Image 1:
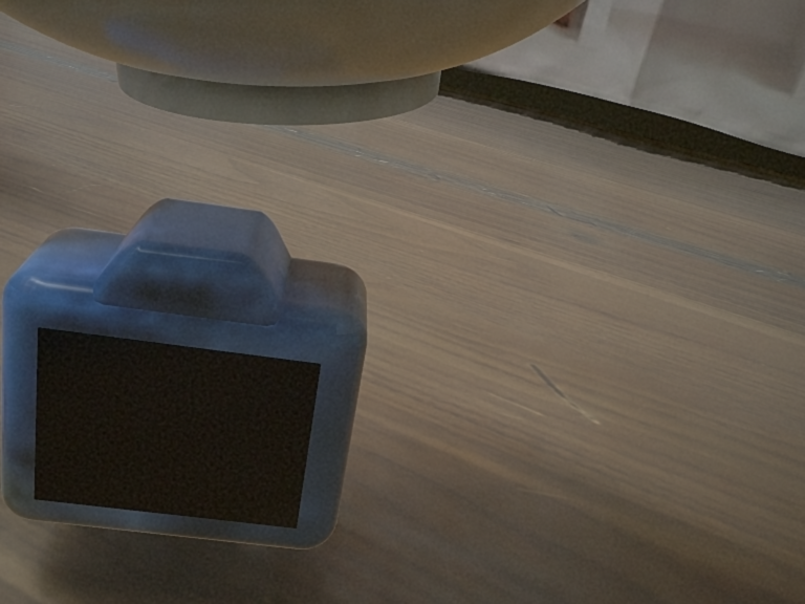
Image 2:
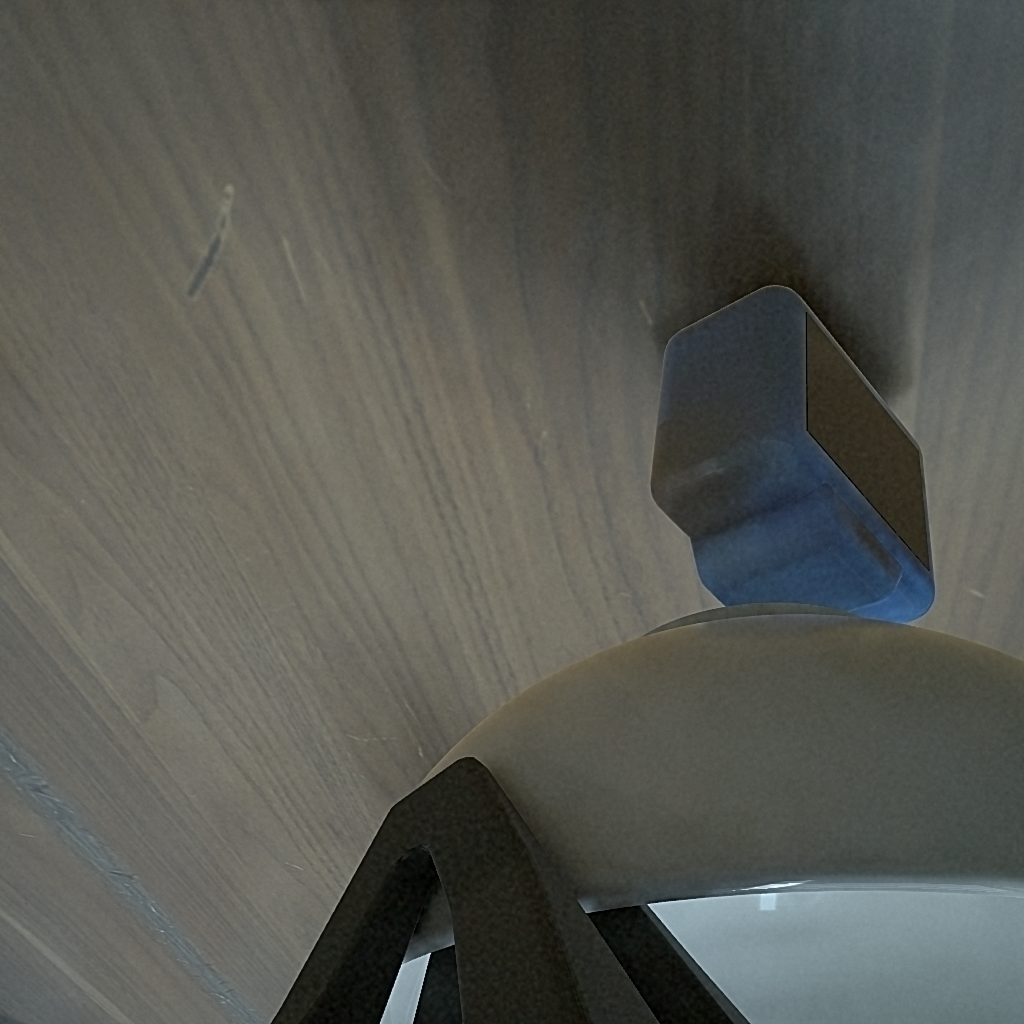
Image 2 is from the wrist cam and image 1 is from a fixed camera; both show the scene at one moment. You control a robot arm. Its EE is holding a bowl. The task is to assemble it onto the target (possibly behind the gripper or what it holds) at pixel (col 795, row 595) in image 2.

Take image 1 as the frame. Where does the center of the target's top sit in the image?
(204,224)

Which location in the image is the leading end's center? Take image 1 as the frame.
(281,80)

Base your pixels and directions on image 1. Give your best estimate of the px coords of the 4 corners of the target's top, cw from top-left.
(159,192), (271,209), (256,262), (125,243)

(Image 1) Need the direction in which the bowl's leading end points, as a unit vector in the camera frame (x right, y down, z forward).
[-0.05, 0.89, 0.45]

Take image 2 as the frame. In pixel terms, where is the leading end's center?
(757,688)

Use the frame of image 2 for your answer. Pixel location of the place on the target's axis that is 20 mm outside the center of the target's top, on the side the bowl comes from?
(794,679)

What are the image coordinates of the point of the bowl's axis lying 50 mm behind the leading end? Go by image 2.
(786,970)

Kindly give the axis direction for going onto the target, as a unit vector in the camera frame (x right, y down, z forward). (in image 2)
[0.16, -0.74, 0.65]

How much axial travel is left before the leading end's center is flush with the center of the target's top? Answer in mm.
28.2 mm

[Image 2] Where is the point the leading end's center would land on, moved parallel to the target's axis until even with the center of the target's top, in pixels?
(760,567)

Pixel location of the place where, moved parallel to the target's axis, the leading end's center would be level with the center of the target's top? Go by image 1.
(263,231)

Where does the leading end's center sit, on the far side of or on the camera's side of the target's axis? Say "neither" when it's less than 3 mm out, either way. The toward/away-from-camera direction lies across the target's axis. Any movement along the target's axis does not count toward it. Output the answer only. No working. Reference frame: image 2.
camera's side

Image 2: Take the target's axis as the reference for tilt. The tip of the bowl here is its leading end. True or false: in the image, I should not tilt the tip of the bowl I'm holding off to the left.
True

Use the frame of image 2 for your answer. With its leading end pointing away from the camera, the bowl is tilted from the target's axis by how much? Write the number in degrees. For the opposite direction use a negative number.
-3.8

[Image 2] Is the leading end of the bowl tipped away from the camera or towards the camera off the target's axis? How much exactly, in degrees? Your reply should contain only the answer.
towards, 3.8°
